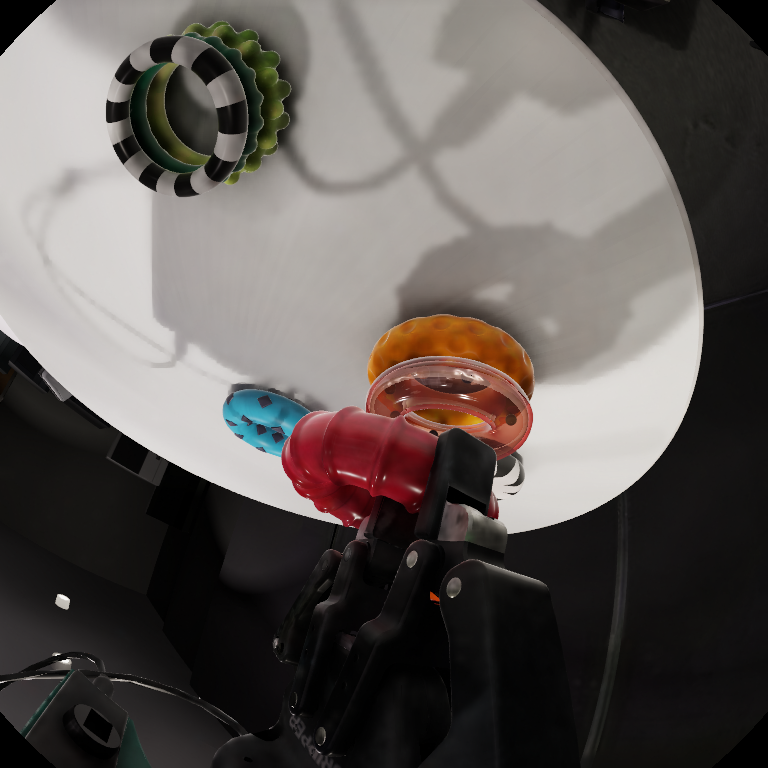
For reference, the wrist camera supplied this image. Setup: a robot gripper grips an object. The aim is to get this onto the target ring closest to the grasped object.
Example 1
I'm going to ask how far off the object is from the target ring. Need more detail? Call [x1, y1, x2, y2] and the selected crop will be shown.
[240, 240, 640, 640]
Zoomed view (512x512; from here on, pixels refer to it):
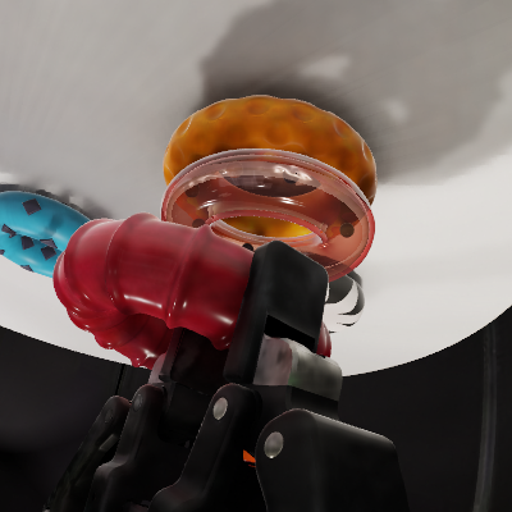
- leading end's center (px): (202, 283)
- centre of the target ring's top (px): (262, 254)
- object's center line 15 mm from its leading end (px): (187, 320)
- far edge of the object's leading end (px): (199, 323)
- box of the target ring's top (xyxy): [170, 203, 357, 290]
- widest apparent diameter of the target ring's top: 188 px
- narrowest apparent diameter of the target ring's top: 84 px
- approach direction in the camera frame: [0.21, -0.82, 0.53]
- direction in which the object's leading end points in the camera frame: [0.36, -0.73, 0.58]
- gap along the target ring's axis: 16.6 mm
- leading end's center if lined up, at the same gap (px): (256, 296)
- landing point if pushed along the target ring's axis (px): (211, 242)

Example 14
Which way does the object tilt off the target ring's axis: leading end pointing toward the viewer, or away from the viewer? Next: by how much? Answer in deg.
away, 5.2 degrees

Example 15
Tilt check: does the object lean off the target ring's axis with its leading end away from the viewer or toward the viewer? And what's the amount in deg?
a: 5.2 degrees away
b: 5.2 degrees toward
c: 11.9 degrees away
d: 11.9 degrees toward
a

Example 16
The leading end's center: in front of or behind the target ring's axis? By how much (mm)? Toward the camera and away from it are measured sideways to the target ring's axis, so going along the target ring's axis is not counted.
in front, 3.3 mm

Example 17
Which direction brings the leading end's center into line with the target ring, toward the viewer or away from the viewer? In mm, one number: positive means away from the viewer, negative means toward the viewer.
+3.3

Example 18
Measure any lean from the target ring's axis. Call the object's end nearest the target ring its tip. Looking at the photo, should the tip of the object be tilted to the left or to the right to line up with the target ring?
To the left.

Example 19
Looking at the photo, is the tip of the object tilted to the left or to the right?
To the right.
